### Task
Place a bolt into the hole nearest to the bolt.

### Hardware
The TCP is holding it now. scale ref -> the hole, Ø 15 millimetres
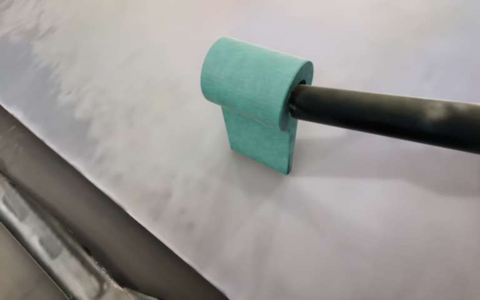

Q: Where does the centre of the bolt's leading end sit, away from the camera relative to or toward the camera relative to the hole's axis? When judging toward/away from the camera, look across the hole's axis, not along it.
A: Toward
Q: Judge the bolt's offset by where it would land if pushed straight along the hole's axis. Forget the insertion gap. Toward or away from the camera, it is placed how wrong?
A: Too much toward the camera
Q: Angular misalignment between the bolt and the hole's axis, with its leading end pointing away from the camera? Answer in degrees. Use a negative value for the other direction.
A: +13.2
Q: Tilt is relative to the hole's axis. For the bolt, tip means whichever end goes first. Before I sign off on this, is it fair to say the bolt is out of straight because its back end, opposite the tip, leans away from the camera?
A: No
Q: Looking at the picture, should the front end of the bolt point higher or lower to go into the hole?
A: higher
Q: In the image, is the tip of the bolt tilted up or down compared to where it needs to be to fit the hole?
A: down
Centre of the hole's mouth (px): (297, 97)
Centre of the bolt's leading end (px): (297, 101)
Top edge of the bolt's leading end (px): (301, 84)
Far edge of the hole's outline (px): (302, 99)
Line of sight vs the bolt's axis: 61.2°
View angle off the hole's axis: 73.8°
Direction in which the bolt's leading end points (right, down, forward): [-0.76, -0.23, 0.61]
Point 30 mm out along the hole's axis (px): (372, 124)
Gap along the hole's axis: 1.8 mm
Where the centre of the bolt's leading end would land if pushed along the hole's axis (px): (292, 100)
